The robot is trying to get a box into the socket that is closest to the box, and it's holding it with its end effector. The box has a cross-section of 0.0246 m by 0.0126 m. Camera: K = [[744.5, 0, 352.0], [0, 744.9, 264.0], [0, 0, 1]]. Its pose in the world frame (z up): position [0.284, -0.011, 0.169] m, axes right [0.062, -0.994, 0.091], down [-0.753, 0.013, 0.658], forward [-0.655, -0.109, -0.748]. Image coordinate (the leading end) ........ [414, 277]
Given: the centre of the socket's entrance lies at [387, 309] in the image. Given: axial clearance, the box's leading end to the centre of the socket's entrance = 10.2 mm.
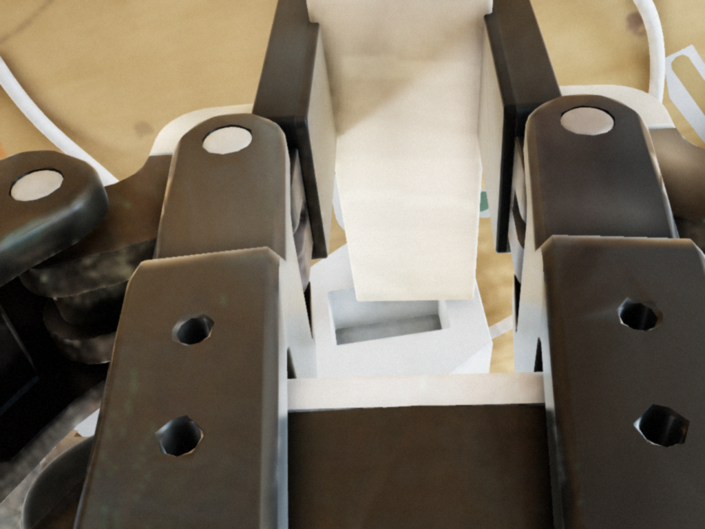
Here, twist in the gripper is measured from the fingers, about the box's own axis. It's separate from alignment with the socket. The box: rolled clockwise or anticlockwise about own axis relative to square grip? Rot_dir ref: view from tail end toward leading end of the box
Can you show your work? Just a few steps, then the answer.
Across its leading end, its midline runs from [357, 278] to [472, 275]
Square in the fingers, that would run from [357, 279] to [472, 274]
So it's rolled about 2° clockwise
Final answer: clockwise
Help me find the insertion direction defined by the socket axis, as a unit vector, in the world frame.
[-0.96, -0.17, -0.24]
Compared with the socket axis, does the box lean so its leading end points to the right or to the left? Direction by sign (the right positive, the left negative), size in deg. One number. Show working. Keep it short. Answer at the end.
Leading end at [414, 277]
50 mm back along its center line: [405, 99]
If it were straight, that would be at [408, 104]
The difference has a component of 2.2 px to the left
At about 6.27 px/mm, that's 2.2 / 6.27 = 0.4 mm
Its tail end leans asin(0.4 / 50) = 0° that way
Final answer: 0
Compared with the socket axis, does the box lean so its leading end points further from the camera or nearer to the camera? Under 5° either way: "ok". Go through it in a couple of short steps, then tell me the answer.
Leading end at [414, 277]
50 mm back along its center line: [405, 99]
If it were straight, that would be at [408, 104]
The difference has a component of 5.8 px further from the camera
At about 4.39 px/mm, that's 5.8 / 4.39 = 1.3 mm
Its tail end leans asin(1.3 / 50) = 1° that way, so its leading end points nearer to the camera
Final answer: ok
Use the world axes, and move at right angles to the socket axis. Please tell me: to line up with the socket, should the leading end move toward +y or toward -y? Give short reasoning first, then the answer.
Move to the right ≈ -6.5 mm, along [0.15, -0.98, 0.09]
Move further from the camera ≈ -1.5 mm, along [0.25, -0.05, -0.97]
y: -6.5 × -0.98 + -1.5 × -0.05 = 6.4 mm
Final answer: +y
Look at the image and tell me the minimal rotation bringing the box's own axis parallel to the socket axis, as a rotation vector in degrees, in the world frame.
[0, -2, 0]
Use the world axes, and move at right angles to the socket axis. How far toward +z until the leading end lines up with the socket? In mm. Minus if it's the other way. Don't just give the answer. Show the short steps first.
Move to the right ≈ -6.5 mm, along [0.15, -0.98, 0.09]
Move further from the camera ≈ -1.5 mm, along [0.25, -0.05, -0.97]
z: -6.5 × 0.09 + -1.5 × -0.97 = 0.9 mm
Final answer: 0.9
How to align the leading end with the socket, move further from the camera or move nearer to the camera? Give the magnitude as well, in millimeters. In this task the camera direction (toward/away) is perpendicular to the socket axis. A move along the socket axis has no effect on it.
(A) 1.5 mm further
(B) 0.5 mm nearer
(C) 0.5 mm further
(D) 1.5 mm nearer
D
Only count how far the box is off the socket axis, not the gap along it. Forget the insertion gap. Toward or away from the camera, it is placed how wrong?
Too far away from the camera
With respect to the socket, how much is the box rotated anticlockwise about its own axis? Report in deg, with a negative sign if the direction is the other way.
-9
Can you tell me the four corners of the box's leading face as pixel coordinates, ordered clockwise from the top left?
[358, 254], [471, 252], [474, 300], [356, 302]
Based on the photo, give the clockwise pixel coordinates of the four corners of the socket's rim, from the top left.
[326, 291], [439, 274], [451, 328], [333, 345]
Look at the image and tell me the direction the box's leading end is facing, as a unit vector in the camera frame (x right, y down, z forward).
[0.10, 0.58, 0.81]
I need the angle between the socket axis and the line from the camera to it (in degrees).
31°
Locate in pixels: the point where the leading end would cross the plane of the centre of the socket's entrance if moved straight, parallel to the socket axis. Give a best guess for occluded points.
[415, 301]
